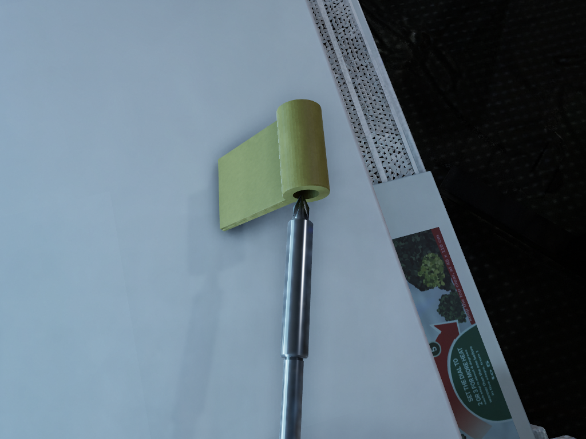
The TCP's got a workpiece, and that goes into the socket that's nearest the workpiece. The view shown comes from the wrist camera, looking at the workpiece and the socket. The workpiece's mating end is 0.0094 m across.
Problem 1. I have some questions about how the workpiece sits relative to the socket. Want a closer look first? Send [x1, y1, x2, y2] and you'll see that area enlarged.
[250, 190, 350, 290]
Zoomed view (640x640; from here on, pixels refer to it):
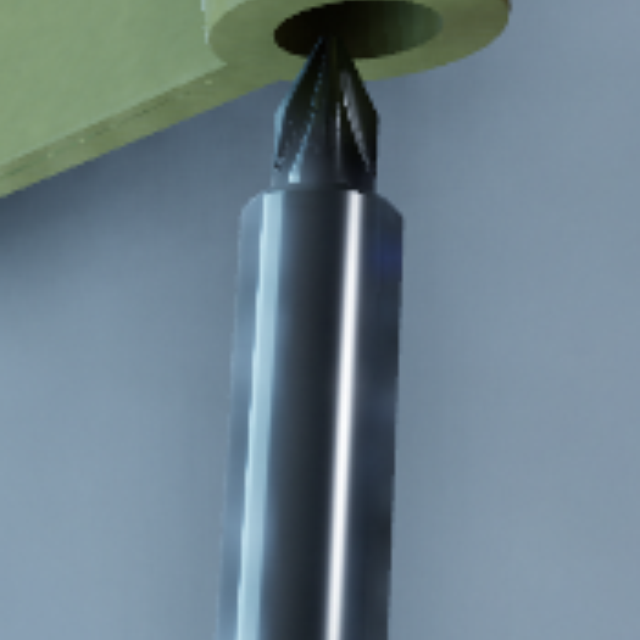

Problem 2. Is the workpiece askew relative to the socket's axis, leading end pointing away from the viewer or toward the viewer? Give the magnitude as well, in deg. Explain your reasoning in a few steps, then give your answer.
If it were straight, the workpiece would be seen about 69° from end-on
It's seen about 65° from end-on
Its tail end leans 69 - 65 = 4° toward the viewer, so its leading end points away from the viewer
Final answer: away, 4°

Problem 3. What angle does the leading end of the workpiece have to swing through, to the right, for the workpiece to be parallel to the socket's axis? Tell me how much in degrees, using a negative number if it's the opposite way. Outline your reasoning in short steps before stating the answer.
Leading end at (331, 37)
30 mm back along its center line: (307, 529)
If it were straight, that would be at (373, 538)
The difference has a component of 65.0 px to the left
At about 18.02 px/mm, that's 65.0 / 18.02 = 3.6 mm
Its tail end leans asin(3.6 / 30) = 7° that way, so its leading end points to the right
Final answer: -7
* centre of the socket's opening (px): (358, 30)
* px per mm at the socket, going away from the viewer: 6.0
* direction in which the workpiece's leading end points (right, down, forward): [0.05, -0.92, 0.38]
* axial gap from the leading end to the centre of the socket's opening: 0.2 mm
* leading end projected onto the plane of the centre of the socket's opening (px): (331, 34)
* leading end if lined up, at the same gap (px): (358, 33)
